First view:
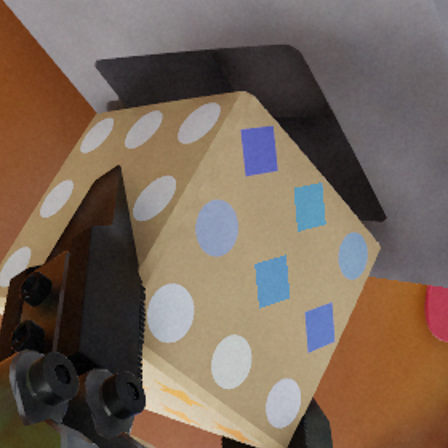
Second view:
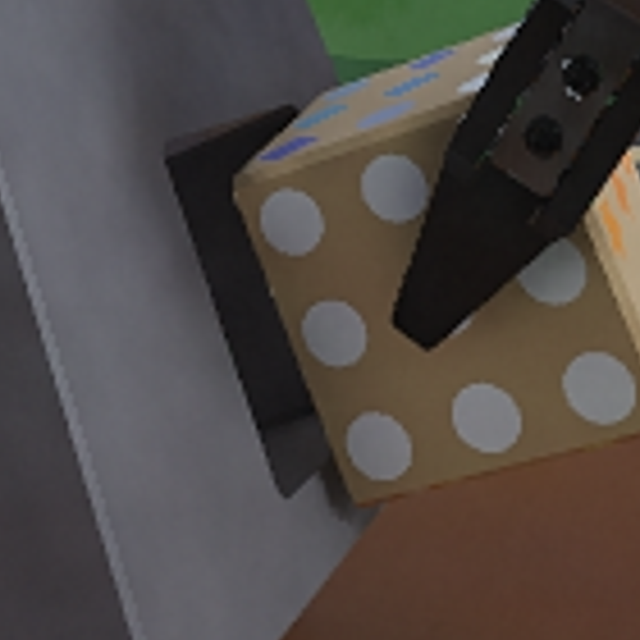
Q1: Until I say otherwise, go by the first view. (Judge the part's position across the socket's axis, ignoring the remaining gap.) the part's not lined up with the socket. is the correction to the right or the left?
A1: to the left

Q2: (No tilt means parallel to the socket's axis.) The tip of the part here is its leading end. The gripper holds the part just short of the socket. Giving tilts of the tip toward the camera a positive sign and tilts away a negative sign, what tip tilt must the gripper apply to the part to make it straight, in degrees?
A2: -4°

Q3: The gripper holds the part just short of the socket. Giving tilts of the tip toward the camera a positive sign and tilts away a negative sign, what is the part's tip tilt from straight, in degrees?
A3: +4°

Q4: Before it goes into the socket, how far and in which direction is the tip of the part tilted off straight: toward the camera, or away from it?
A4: 4° toward the camera

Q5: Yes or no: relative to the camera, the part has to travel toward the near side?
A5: Yes

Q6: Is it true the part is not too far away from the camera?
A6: No

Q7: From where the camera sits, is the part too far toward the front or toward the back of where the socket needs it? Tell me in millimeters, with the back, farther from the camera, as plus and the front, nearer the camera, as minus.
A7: +8.6 mm

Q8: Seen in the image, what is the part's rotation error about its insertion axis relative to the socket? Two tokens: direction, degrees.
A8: anticlockwise 10

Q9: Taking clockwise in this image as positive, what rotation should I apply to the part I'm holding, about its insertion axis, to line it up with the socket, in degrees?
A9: +10°
